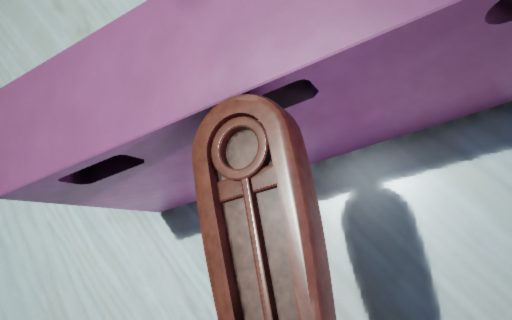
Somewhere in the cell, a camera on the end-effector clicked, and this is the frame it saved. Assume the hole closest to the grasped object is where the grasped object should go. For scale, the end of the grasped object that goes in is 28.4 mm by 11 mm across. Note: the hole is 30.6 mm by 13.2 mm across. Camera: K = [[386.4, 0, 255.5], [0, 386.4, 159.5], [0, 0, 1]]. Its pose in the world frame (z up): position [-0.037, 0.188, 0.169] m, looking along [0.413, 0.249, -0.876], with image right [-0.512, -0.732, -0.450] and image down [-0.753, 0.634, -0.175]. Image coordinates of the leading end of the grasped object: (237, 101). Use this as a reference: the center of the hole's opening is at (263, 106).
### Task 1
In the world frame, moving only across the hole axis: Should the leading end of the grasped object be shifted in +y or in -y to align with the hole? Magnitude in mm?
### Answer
-y, 3.0 mm
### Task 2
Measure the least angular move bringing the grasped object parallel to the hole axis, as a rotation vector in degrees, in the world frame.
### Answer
[-1, -1, 1]
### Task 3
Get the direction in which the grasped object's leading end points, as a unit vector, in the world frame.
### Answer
[0.92, -0.39, -0.02]
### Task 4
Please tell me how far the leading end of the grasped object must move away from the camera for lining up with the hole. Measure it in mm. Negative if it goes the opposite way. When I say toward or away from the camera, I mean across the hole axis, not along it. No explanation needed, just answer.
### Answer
+6.9
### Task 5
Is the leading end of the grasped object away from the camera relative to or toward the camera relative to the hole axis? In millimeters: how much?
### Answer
Toward, 6.9 mm
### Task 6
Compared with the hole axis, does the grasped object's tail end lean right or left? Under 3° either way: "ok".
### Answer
ok
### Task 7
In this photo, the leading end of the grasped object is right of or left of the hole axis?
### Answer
Left
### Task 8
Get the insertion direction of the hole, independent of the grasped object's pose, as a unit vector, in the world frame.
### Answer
[0.92, -0.38, 0.00]
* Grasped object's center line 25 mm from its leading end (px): (253, 193)
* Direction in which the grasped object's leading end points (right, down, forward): [-0.17, -0.94, 0.30]
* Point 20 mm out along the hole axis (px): (278, 174)
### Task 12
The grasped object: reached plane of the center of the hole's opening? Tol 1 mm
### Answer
Yes
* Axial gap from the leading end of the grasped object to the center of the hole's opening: 0.2 mm
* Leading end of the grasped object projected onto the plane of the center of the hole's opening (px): (237, 100)
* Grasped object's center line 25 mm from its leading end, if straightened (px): (256, 193)
